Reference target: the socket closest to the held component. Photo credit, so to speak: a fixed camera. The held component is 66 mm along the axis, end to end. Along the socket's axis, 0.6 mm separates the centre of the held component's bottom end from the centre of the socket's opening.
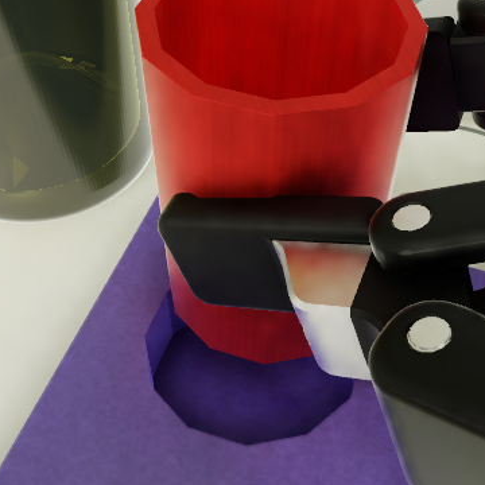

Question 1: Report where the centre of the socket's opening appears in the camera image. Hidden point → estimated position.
x=254, y=342

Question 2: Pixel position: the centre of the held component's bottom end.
x=270, y=276

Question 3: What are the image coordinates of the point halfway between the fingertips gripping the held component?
x=225, y=157

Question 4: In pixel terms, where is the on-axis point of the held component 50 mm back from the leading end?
x=278, y=99

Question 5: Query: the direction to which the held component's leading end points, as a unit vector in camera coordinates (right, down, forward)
[-0.05, 0.61, 0.79]

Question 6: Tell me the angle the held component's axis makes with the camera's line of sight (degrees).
37.3°

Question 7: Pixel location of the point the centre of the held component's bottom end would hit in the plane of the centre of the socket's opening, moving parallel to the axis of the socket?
x=270, y=278

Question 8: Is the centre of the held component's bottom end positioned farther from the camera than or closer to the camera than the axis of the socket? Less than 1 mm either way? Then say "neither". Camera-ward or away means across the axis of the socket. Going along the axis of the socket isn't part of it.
farther

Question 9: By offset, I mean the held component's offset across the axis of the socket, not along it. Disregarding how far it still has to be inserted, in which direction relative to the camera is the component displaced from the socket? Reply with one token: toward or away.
away

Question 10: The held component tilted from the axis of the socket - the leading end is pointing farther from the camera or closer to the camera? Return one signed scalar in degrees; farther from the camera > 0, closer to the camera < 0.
-0.6

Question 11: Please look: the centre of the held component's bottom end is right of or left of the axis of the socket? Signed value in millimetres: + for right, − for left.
+2.9

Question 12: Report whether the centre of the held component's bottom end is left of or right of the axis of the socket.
right
